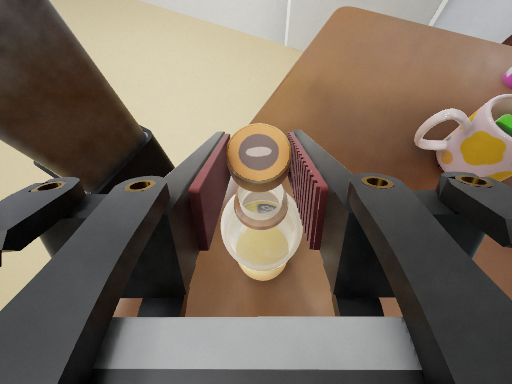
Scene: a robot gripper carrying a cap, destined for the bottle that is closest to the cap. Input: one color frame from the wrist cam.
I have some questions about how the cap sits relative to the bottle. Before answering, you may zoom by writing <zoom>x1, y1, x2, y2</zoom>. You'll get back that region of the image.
<zoom>180, 100, 350, 270</zoom>
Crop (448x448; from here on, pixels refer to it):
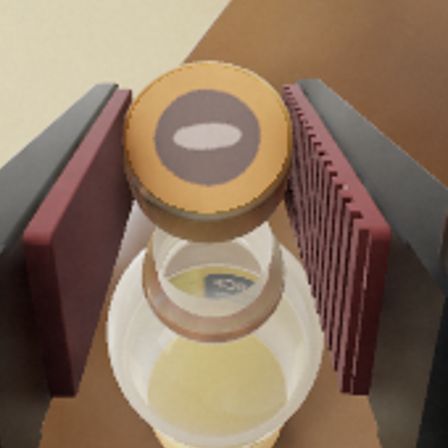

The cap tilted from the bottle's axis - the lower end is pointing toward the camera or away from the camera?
away

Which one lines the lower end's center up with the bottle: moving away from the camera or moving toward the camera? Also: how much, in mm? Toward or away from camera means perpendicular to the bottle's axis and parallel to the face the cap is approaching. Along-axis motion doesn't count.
toward, 10.1 mm

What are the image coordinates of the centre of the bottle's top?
(213, 263)

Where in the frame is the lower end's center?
(208, 166)

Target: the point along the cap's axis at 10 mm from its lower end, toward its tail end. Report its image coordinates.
(207, 145)

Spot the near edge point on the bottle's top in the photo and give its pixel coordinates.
(215, 332)

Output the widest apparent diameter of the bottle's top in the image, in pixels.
142 px

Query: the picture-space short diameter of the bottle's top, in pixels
129 px

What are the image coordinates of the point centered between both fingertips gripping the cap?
(207, 139)

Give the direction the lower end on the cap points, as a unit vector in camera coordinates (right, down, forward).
[0.03, 0.28, 0.96]

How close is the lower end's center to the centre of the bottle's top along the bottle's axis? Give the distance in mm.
25.6 mm

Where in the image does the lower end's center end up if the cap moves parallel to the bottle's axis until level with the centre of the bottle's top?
(210, 225)

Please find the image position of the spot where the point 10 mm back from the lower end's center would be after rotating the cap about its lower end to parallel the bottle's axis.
(207, 137)
